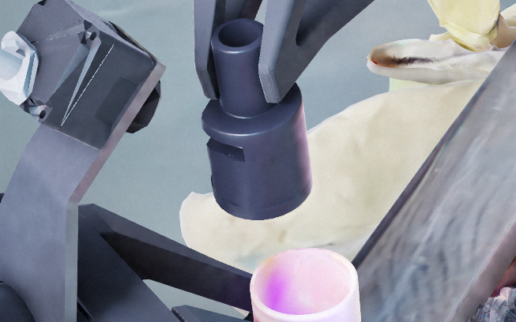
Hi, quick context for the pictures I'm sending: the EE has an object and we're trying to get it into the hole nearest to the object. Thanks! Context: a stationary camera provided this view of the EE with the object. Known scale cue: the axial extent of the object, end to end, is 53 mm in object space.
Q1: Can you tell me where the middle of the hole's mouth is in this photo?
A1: (303, 281)

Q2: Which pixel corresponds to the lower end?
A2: (263, 187)

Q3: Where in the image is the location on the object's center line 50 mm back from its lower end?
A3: (240, 42)

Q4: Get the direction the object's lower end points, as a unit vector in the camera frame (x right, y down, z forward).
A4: [0.10, 0.75, 0.66]

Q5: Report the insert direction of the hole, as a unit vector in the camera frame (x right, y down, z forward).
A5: [0.08, 0.82, 0.57]

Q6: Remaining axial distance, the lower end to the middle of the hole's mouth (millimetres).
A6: 33.5 mm

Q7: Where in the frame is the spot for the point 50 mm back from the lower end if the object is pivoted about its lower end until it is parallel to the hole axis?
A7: (244, 30)

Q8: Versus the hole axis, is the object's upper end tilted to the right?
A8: no

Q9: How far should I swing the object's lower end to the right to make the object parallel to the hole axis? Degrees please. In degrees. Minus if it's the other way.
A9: -2

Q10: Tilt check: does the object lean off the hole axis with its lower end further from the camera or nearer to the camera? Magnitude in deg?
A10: further, 6 degrees

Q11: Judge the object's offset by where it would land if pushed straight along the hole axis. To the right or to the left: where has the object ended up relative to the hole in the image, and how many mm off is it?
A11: To the left, 8.3 mm

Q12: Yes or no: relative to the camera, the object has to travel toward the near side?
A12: Yes
